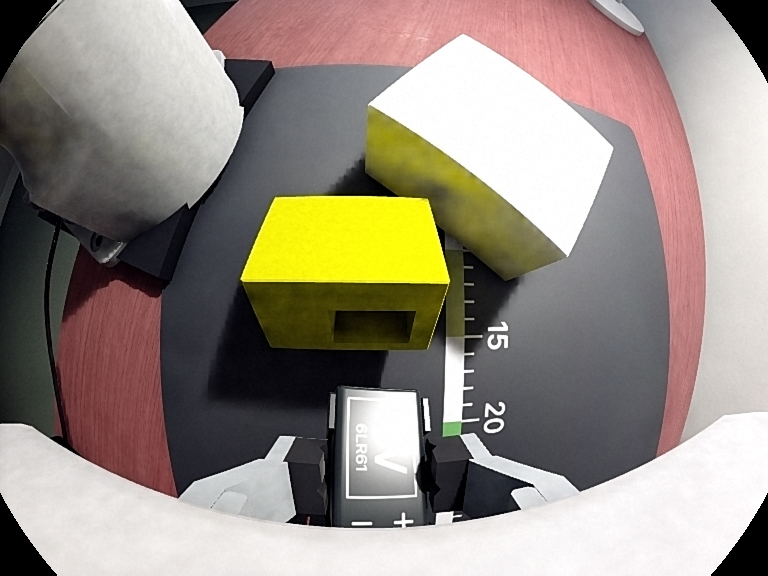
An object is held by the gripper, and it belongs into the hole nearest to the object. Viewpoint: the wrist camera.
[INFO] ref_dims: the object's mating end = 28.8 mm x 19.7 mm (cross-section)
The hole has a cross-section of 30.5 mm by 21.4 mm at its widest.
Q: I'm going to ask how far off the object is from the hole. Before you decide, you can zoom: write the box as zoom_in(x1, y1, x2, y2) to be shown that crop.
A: zoom_in(220, 260, 510, 550)
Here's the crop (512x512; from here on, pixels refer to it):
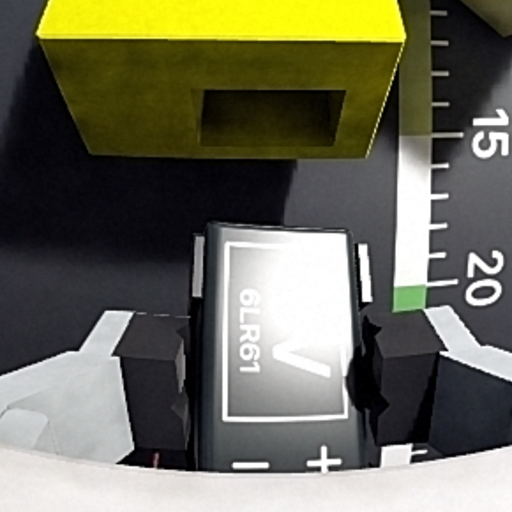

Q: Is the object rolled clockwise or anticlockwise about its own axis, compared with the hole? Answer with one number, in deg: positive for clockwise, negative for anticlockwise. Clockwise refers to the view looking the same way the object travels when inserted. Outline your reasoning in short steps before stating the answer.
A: Across its leading end, its midline runs from (193,230) to (346,238)
Matched to the hole, that would run from (193,234) to (349,234)
So it's rolled about 9° clockwise
So: 9

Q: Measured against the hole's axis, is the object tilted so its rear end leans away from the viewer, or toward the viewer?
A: Away

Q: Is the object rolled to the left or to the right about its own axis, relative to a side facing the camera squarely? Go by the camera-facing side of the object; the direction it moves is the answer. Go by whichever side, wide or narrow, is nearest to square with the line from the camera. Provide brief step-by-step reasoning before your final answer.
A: Across its leading end, its midline runs from (193,230) to (346,238)
Square to the camera, that would run from (194,234) to (349,234)
So it's rolled about 11° to the right
So: Right

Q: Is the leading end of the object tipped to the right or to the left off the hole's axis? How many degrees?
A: 1 deg right

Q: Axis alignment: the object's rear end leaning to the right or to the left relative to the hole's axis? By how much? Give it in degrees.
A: 1 deg left

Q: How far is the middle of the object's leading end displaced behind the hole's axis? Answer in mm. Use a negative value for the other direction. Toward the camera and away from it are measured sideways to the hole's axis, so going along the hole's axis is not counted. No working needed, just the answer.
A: -0.1

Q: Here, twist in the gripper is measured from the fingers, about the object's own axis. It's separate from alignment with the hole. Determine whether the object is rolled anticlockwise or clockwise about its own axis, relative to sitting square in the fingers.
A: Clockwise

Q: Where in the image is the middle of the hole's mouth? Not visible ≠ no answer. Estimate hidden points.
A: (267,120)

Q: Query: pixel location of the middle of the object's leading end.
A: (271,235)

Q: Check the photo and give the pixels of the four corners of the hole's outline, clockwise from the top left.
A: (190,89), (346,90), (333,146), (199,146)

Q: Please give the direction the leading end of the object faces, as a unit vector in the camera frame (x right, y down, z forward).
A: [-0.02, -0.78, 0.63]

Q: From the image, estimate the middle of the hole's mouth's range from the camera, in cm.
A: 11.2 cm

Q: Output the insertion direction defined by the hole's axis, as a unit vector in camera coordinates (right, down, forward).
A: [-0.04, -0.75, 0.66]

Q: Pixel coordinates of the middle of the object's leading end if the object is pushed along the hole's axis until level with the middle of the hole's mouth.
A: (269,120)

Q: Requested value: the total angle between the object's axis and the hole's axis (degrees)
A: 3
